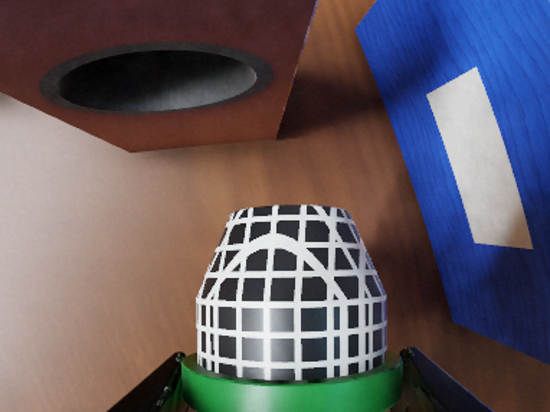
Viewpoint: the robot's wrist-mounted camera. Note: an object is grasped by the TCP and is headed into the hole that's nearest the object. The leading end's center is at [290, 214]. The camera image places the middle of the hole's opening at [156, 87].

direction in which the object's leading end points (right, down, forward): [-0.01, -0.99, 0.17]
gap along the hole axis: 30.3 mm
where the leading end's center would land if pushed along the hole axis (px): [277, 73]
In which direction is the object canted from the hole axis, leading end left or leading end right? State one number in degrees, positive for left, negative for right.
-5
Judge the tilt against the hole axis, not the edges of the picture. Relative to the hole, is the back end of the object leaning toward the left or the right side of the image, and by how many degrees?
Toward the left side, 5 degrees
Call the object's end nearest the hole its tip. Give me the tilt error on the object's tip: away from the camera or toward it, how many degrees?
Away from the camera, 8°
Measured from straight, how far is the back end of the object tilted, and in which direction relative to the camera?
8°, toward the camera
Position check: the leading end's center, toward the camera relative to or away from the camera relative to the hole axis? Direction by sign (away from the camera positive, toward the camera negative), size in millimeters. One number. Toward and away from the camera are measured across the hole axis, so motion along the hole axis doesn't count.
-3.5
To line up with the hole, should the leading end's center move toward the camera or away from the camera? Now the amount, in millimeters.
away, 3.5 mm
